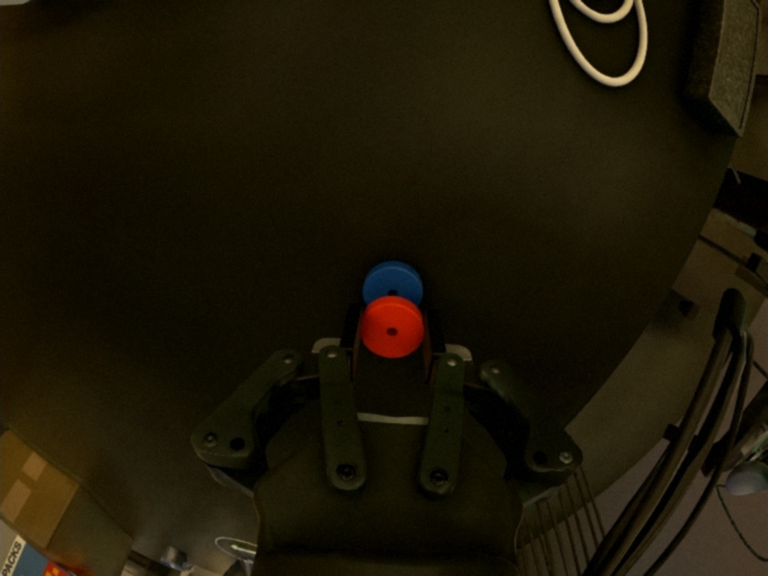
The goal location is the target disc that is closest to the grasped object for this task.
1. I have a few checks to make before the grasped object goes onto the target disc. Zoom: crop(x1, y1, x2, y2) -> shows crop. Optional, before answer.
crop(330, 240, 480, 390)
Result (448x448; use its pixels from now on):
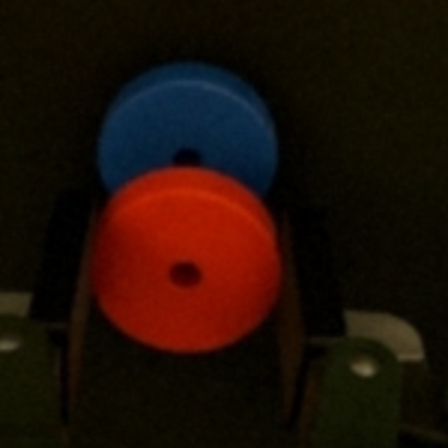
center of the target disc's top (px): (187,162)
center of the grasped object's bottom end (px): (185,247)
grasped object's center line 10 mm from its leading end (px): (185,277)
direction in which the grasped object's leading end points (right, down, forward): [0.03, -0.44, 0.90]
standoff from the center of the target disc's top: 15 mm
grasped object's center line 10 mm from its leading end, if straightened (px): (185,278)
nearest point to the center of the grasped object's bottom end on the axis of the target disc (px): (186,203)
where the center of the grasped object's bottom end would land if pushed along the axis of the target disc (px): (186,204)

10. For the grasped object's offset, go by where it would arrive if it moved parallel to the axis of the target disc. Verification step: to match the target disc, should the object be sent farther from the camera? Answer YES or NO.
NO

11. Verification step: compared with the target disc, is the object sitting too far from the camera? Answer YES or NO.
YES

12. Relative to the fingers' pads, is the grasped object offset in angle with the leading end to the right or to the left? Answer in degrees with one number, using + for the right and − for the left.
0
